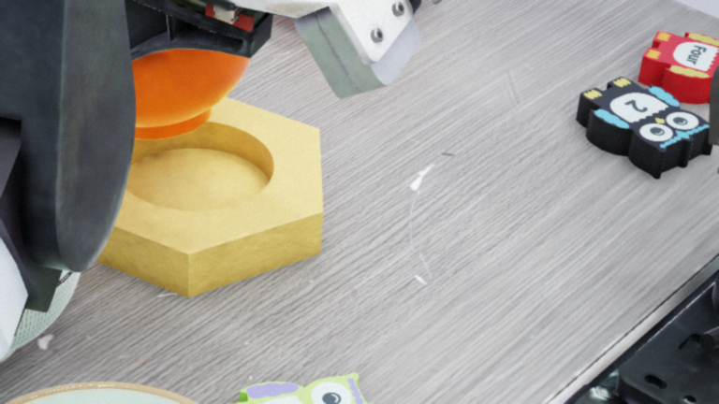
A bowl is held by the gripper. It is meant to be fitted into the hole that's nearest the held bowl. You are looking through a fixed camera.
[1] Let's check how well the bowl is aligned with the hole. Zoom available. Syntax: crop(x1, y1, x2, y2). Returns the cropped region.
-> crop(0, 0, 360, 360)
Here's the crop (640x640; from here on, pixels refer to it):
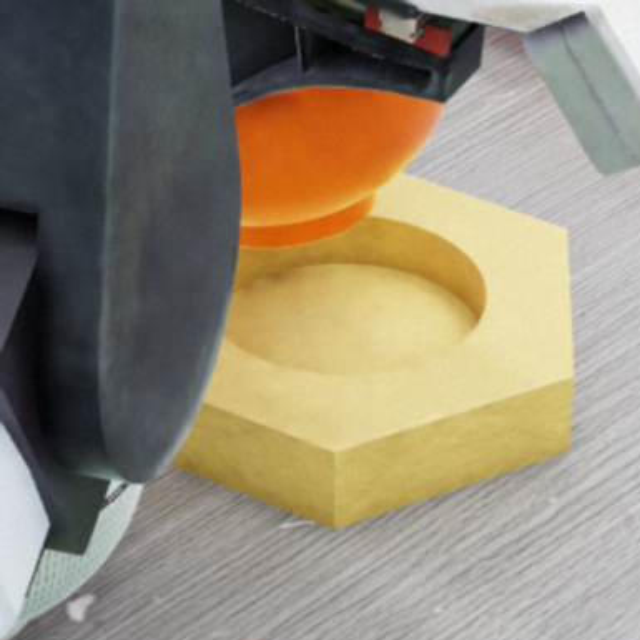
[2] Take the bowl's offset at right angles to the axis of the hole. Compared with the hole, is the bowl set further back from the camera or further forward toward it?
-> Further back
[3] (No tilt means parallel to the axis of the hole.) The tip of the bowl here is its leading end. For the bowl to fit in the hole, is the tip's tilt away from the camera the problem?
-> No
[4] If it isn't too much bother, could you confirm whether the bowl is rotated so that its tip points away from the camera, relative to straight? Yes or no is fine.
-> No
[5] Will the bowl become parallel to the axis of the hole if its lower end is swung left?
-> Yes
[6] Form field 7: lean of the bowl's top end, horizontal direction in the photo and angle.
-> Left, 7.8°
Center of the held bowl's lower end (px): (287, 208)
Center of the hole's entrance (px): (345, 291)
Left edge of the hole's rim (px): (201, 290)
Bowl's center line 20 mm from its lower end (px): (277, 144)
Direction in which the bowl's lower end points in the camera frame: [0.08, 0.86, 0.50]
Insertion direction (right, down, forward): [-0.07, 0.81, 0.58]
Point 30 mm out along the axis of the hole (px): (345, 202)
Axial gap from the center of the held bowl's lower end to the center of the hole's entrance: 21.2 mm
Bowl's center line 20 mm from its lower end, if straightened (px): (287, 147)
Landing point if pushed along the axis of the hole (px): (287, 270)
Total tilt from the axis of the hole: 10.1 degrees
